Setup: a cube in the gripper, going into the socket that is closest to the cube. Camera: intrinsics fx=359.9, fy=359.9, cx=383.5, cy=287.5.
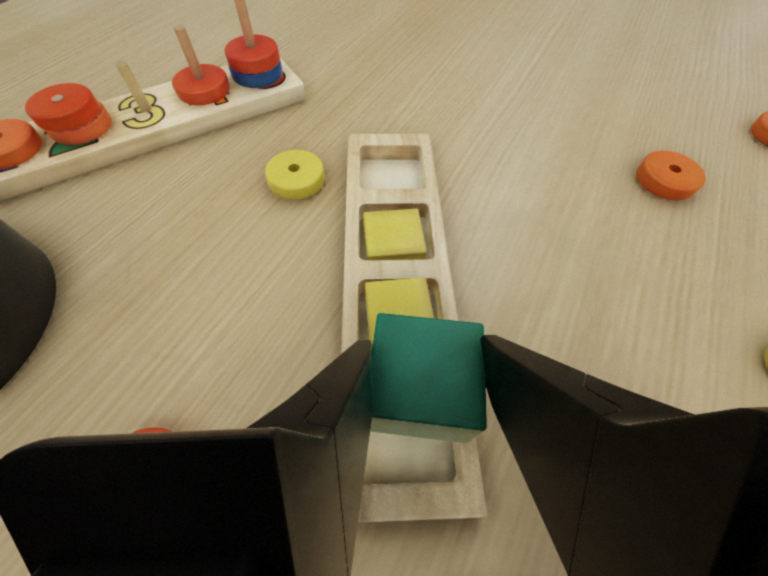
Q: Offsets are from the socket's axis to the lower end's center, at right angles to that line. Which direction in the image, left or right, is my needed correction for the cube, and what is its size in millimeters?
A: Left, 3.3 mm

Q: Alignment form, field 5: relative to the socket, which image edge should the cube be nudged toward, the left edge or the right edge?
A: Left edge

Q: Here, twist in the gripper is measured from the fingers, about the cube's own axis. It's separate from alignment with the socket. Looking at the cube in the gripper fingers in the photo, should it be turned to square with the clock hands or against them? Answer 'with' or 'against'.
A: against

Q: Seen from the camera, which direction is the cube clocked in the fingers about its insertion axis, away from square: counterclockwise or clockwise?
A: clockwise

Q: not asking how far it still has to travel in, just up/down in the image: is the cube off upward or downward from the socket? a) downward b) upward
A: b

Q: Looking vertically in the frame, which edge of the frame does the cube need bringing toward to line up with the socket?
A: The bottom edge

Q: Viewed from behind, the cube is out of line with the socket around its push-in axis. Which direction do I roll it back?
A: Counterclockwise
